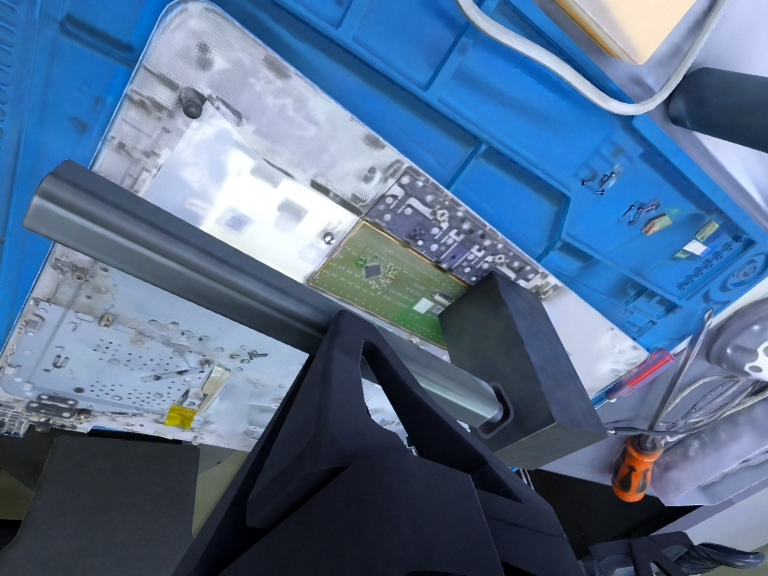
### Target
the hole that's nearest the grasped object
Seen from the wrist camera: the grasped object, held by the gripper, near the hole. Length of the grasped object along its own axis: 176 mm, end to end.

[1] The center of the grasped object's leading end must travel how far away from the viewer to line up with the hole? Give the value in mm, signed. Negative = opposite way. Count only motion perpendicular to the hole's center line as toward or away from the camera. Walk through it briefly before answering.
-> Leading end at [494, 411], hole at [490, 409]
Gap along the axis ≈ 2.8 mm
Pushed straight in, it lands at [498, 413]
Its miss has a component of 8.9 px toward the viewer
Scale that way ≈ 1.78 px/mm
Offset = 8.9 / 1.78 = 5.0 mm
Final answer: 5.0

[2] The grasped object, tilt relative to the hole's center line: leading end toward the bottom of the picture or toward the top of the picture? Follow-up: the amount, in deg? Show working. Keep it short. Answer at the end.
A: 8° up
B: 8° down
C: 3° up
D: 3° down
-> Leading end at [494, 411]
50 mm back along its center line: [415, 373]
If it were straight, that would be at [411, 390]
The difference has a component of 17.3 px toward the top of the picture
At about 2.63 px/mm, that's 17.3 / 2.63 = 6.6 mm
Its rear end leans asin(6.6 / 50) = 8° that way, so its leading end points toward the bottom of the picture
Final answer: B

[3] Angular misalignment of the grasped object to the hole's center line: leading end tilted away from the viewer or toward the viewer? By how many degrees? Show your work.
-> If it were straight, the grasped object would be seen about 39° from end-on
It's seen about 40° from end-on
Its rear end leans 40 - 39 = 1° away from the viewer, so its leading end points toward the viewer
Final answer: 1° toward

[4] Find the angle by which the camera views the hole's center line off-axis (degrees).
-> 40

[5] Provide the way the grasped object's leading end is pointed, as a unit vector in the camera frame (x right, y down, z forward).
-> [0.75, 0.45, 0.49]

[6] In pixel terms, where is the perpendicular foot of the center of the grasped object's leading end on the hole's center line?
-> [486, 408]
